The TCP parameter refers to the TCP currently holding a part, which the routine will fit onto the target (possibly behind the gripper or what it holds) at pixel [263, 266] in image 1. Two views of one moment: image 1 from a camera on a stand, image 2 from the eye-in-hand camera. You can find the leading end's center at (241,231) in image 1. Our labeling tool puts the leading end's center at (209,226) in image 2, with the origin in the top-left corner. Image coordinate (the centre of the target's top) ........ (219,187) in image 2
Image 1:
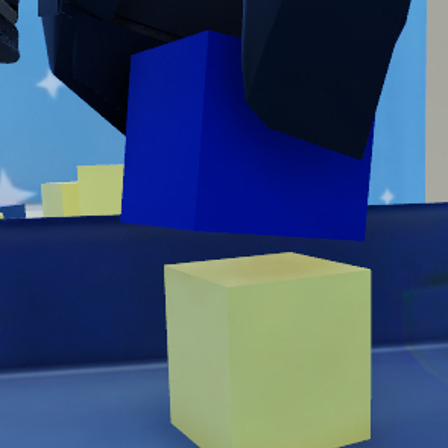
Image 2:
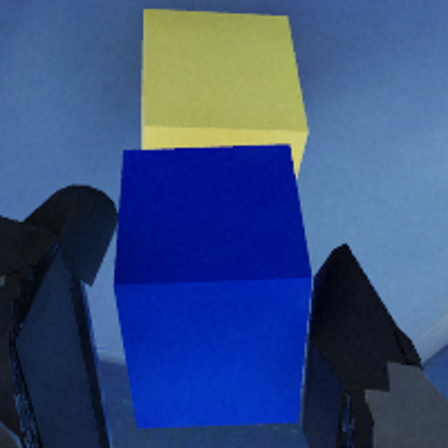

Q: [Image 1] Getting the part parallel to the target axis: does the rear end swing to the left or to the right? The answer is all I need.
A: left

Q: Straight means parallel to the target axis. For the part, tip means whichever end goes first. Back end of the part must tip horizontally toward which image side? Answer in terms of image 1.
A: Left

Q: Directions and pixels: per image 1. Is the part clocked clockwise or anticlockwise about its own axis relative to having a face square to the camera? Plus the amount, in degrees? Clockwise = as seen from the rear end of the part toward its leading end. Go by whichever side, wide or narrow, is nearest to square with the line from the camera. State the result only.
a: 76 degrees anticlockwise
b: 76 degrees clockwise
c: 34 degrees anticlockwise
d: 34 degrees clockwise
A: c

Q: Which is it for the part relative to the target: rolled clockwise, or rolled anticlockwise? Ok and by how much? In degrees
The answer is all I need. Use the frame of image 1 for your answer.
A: anticlockwise, 6 degrees

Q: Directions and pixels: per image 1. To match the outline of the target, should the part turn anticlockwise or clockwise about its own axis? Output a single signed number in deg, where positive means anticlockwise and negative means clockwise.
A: -6

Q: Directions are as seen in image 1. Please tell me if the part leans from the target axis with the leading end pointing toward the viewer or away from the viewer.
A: toward

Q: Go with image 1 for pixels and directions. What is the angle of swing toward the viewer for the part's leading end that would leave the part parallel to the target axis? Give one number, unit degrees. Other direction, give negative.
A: -5

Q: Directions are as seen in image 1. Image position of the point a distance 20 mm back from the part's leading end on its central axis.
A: (250,120)

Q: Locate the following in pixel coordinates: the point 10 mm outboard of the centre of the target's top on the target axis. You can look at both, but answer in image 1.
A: (261,212)

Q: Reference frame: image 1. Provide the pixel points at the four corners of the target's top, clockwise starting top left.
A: (162,265), (290,252), (372,268), (226,286)

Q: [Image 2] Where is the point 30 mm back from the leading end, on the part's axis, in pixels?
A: (215,361)

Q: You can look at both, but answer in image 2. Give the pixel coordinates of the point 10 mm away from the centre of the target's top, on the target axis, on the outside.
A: (222,230)

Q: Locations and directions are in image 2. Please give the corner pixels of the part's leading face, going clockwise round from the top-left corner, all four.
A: (123,150), (290,143), (281,291), (142,296)

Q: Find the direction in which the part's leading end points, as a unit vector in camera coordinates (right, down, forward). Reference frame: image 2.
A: [-0.03, -0.72, 0.69]

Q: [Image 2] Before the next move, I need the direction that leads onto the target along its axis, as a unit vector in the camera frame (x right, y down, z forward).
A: [-0.04, -0.80, 0.59]

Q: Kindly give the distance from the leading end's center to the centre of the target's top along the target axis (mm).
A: 6.6 mm

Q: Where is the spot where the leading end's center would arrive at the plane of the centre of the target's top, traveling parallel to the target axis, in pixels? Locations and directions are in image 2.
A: (207,199)

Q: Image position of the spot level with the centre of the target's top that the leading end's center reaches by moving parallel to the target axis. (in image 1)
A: (242,267)
